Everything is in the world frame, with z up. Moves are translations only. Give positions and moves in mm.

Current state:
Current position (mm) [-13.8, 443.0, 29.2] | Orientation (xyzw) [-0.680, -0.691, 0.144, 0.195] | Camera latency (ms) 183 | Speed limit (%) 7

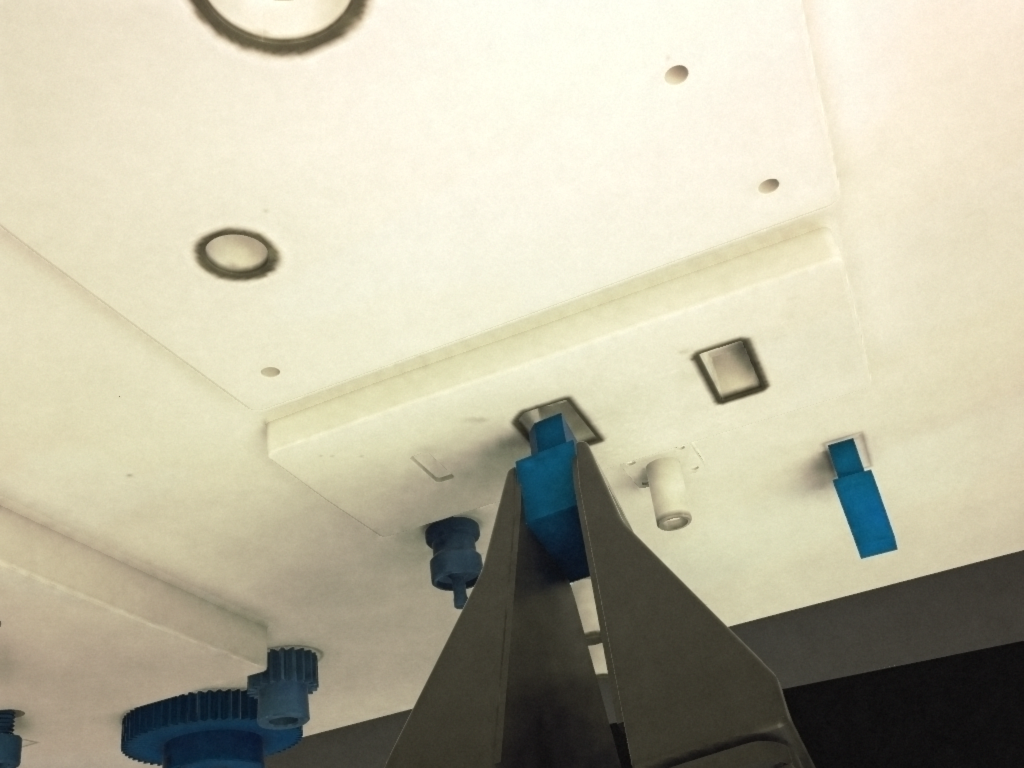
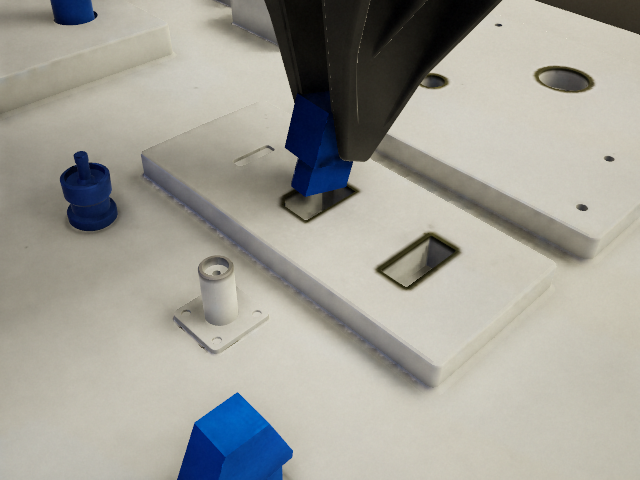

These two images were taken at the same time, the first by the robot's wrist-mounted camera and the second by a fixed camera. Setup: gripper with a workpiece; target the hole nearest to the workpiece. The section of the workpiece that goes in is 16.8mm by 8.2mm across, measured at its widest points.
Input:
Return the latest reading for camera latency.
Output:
183 ms
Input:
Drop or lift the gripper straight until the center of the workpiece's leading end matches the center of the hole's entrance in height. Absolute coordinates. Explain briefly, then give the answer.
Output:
Now at [-13.8, 443.0, 29.2]
Move by [0.0, 0.0, -3.7]
x: -13.8 + 0.0 = -13.8
y: 443.0 + 0.0 = 443.0
z: 29.2 - 3.7 = 25.5
Final answer: [-13.8, 443.0, 25.5]
